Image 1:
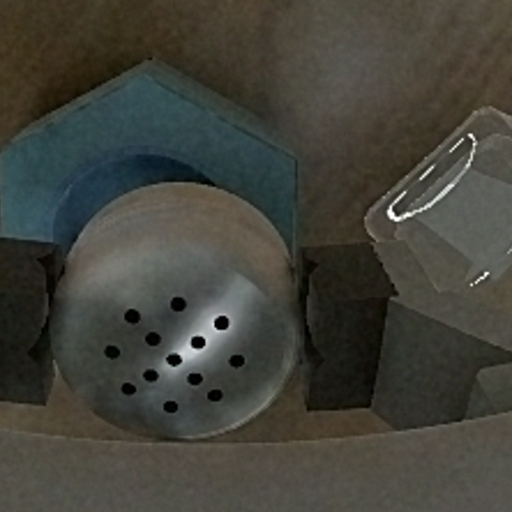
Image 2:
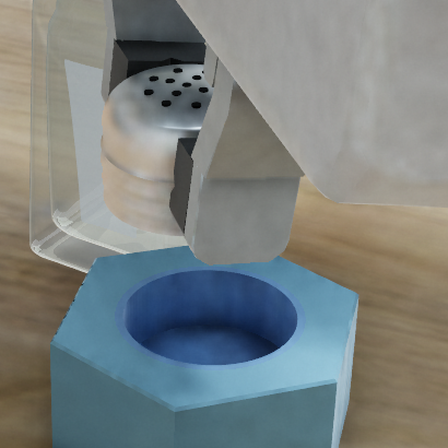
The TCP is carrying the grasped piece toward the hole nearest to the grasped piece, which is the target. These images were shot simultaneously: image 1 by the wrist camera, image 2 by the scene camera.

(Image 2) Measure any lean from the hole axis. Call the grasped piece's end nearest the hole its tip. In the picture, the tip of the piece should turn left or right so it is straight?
left

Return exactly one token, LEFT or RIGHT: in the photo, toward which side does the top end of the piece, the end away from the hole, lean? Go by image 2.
LEFT

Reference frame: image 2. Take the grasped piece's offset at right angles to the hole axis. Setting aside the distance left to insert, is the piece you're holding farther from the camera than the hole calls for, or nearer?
Farther

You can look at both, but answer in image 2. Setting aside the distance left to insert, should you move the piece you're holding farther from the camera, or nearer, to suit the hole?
Nearer

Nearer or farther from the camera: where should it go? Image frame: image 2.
nearer

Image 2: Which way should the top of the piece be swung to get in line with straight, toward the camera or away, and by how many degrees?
Away from the camera, 2°

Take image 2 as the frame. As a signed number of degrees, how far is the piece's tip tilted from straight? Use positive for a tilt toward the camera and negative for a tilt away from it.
-2°

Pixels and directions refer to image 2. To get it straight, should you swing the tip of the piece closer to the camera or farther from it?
closer

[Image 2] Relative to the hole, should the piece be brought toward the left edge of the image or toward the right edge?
It should be brought toward the right edge.

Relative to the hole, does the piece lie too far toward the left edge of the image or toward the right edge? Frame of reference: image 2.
It lies too far toward the left edge.
